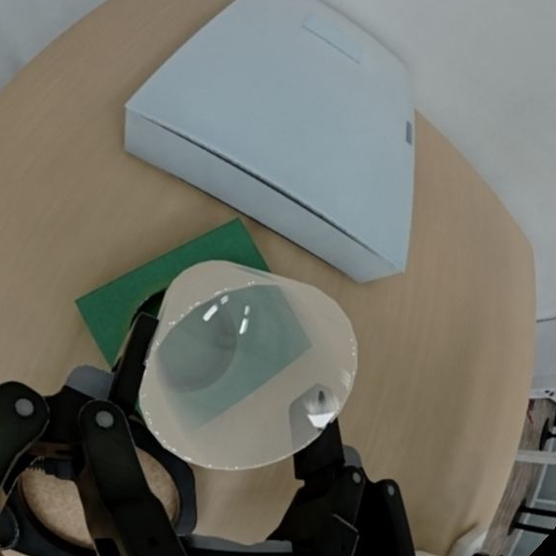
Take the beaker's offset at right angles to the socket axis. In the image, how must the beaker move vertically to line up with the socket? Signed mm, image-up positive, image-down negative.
-15 mm
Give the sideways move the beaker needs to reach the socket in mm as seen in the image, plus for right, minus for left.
-14 mm
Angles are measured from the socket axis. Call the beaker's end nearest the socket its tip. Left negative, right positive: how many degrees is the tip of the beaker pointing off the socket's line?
5°
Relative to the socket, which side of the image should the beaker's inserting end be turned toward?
Left
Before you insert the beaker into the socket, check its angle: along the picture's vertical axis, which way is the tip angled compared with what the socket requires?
Up
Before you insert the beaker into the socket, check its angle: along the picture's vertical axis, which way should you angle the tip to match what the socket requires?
Down
